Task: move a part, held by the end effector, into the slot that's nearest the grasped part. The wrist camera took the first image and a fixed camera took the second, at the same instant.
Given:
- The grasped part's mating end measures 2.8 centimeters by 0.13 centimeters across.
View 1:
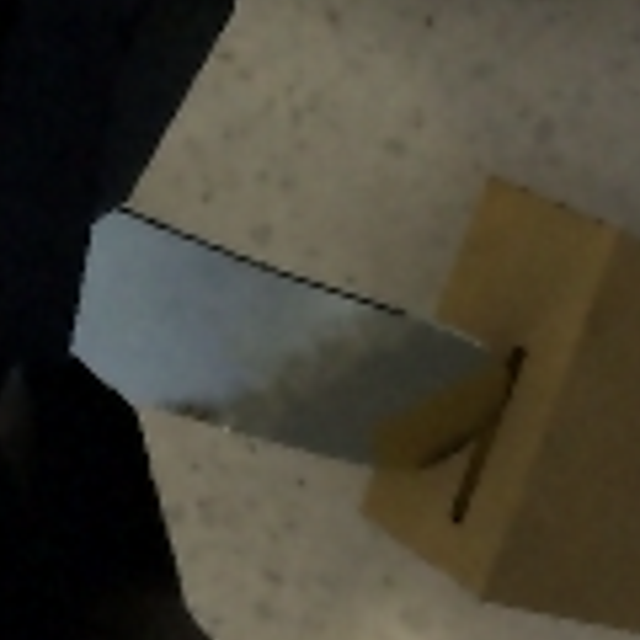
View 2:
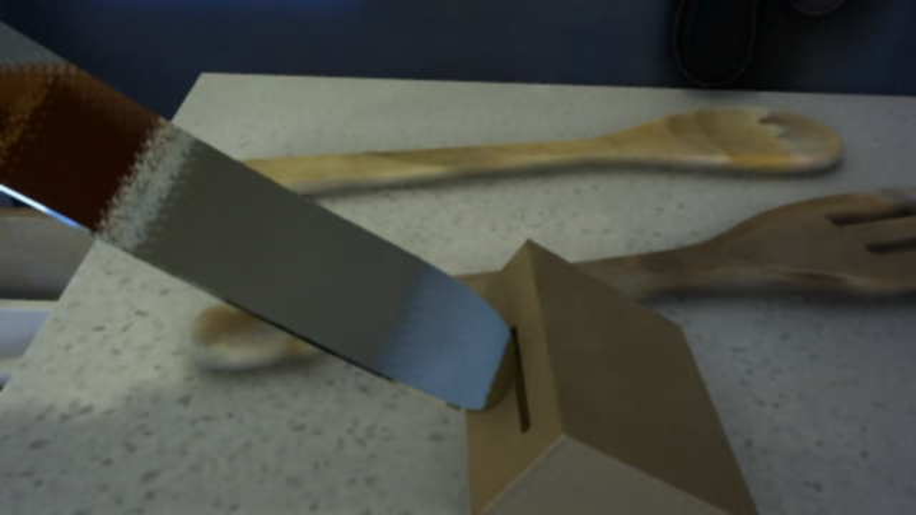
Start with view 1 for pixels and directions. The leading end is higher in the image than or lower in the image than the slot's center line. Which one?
Higher

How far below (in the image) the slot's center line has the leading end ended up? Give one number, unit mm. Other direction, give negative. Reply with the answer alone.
-1.7

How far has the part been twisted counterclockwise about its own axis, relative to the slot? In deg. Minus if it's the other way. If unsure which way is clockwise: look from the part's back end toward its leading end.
-21

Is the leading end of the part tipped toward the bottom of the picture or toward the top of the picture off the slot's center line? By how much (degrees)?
0°

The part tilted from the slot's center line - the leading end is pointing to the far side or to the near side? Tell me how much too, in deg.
0°

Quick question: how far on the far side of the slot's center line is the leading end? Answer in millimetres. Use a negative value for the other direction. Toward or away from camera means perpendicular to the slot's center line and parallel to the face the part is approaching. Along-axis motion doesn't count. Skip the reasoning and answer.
0.2

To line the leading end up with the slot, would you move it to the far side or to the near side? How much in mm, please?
Near side, 0.2 mm
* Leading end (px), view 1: (487, 422)
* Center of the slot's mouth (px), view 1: (487, 433)
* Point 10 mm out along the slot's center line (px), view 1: (448, 422)
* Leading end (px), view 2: (515, 371)
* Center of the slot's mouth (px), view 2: (518, 375)
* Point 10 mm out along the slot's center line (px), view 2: (476, 355)
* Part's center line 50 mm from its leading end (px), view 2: (287, 260)
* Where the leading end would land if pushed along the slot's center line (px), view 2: (516, 371)
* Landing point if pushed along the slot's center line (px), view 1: (488, 422)

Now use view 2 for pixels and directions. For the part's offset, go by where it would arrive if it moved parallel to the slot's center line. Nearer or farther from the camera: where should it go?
nearer

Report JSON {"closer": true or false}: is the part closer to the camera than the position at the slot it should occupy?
{"closer": false}

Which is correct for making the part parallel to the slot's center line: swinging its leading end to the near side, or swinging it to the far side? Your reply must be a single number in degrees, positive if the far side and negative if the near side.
0
